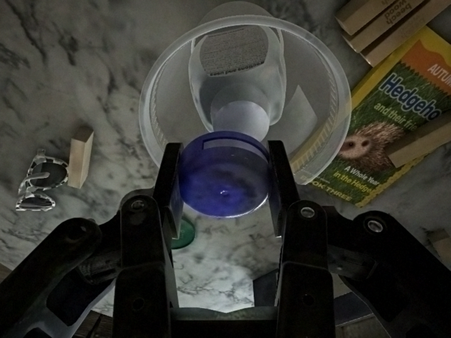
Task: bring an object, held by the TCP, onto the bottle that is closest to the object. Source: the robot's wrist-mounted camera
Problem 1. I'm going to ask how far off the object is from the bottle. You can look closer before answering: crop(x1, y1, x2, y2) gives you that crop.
crop(150, 70, 310, 230)
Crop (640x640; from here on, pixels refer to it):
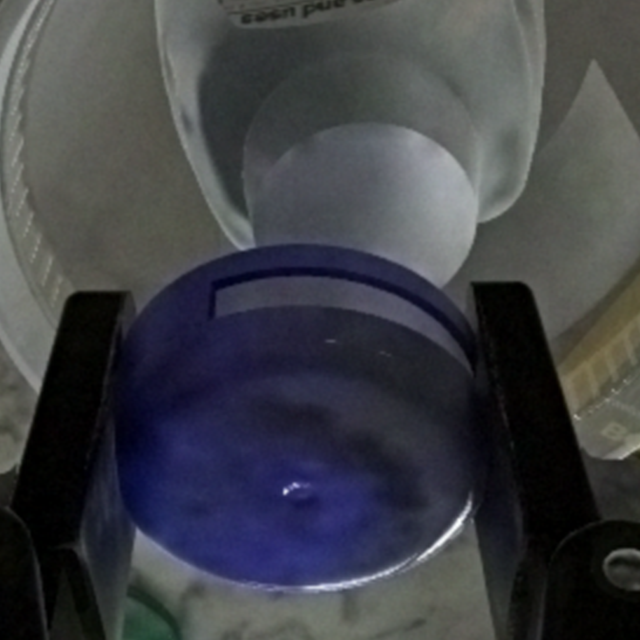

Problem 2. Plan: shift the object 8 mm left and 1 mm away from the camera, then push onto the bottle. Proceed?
No. That move goes the wrong way. Swing the object's tail end 6° towards the camera, pivoting on its leading end. Move the object 8 mm right and 1 mm away from the camera. Then slide it straight on.

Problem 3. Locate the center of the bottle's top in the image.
[364, 225]

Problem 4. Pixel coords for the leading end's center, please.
[301, 386]

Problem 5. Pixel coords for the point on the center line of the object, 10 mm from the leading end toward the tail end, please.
[301, 453]

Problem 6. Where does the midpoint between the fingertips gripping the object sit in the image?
[300, 344]

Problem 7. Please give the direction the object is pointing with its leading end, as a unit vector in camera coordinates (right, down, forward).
[0.00, -0.71, 0.70]

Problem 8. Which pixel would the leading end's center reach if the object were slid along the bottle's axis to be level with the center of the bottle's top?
[302, 220]
